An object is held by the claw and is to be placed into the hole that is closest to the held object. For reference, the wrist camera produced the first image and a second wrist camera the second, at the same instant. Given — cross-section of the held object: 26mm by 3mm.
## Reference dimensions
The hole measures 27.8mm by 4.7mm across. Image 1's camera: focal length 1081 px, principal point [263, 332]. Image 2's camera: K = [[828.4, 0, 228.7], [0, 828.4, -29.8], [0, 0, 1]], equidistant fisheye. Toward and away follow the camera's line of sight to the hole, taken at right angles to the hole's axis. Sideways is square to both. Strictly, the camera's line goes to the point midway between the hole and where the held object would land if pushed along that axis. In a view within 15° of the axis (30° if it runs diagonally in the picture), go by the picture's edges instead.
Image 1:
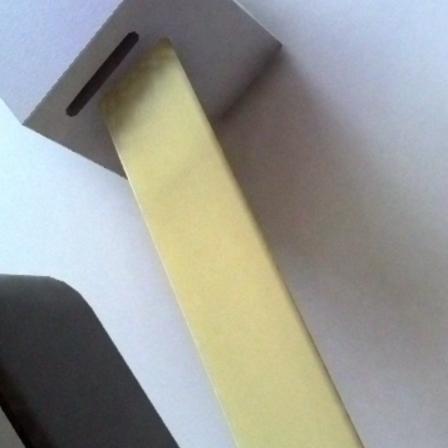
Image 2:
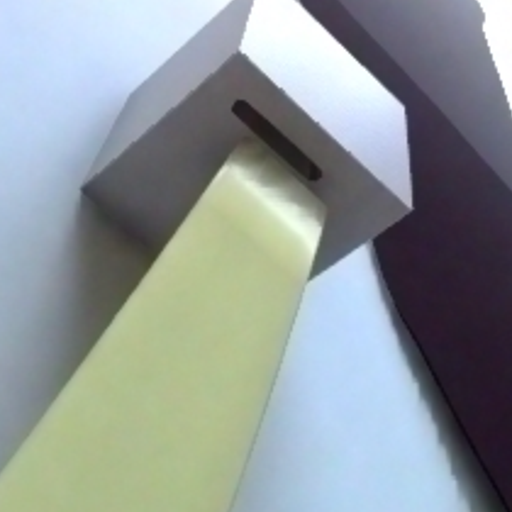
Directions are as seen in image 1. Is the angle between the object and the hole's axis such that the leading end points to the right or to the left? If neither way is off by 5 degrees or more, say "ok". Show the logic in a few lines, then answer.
Leading end at [132, 72]
50 mm back along its center line: [196, 216]
If it were straight, that would be at [240, 192]
The difference has a component of 49.0 px to the left
At about 4.29 px/mm, that's 49.0 / 4.29 = 11.4 mm
Its tail end leans asin(11.4 / 50) = 13° that way, so its leading end points to the right
So: right
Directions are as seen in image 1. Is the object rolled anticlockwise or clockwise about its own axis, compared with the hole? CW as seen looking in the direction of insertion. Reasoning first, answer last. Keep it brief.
Across its leading end, its midline runs from [99, 105] to [167, 37]
Matched to the hole, that would run from [96, 104] to [170, 39]
So it's rolled about 5° anticlockwise
So: anticlockwise
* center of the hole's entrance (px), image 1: [102, 74]
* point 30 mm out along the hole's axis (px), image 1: [162, 143]
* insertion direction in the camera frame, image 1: [-0.56, -0.67, 0.48]
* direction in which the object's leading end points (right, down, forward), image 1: [-0.36, -0.79, 0.50]
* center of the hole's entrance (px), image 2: [277, 141]
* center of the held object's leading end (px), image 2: [284, 176]
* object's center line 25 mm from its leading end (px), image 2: [263, 220]
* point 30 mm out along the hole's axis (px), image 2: [263, 220]
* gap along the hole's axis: 4.9 mm
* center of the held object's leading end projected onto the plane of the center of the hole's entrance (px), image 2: [286, 164]
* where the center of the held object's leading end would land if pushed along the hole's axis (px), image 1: [123, 61]
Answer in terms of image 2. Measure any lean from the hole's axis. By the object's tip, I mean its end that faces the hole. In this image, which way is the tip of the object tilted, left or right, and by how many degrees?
Right, 6 degrees
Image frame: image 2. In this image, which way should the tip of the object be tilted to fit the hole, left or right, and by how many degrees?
Left, 6 degrees
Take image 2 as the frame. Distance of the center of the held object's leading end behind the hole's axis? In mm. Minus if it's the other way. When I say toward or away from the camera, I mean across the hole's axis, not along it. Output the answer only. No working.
5.8
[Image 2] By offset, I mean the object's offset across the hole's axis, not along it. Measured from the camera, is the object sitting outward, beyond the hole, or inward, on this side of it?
Outward
